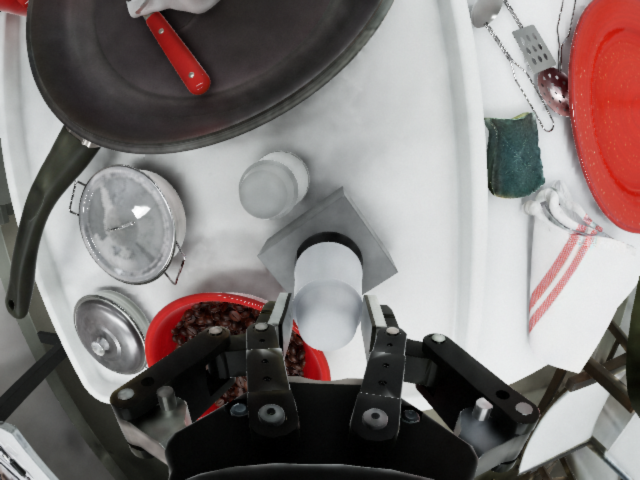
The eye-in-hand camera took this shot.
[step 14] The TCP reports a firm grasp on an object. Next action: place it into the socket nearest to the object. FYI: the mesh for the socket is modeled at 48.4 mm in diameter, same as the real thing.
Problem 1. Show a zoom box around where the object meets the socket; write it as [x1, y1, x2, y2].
[240, 210, 420, 390]
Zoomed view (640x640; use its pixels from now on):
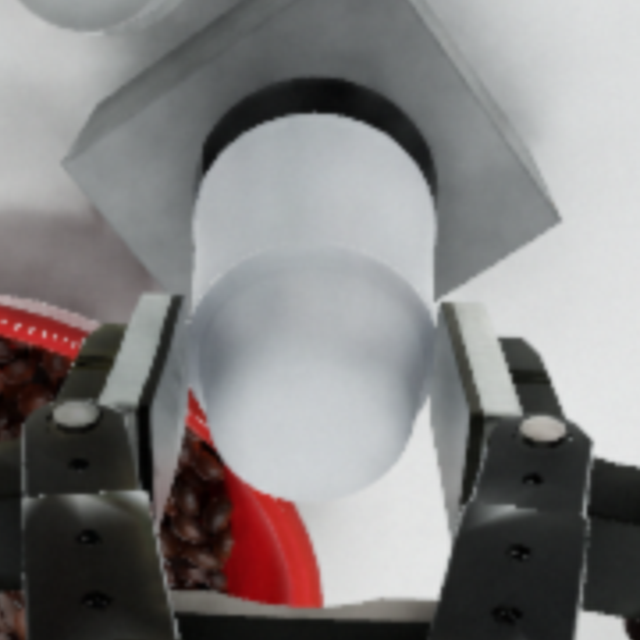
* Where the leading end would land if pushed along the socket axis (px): (315, 207)
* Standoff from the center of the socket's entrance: 0.0092 m
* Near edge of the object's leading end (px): (318, 112)
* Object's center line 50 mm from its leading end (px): (312, 358)
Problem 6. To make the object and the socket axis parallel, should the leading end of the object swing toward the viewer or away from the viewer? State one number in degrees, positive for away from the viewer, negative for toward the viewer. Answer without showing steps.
0.1
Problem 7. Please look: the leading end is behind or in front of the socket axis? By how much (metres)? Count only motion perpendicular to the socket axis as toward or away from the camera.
Behind, 0.0029 m
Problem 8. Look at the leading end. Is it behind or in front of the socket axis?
Behind
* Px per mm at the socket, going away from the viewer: 4.7
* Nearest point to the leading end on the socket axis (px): (314, 212)
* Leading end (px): (314, 226)
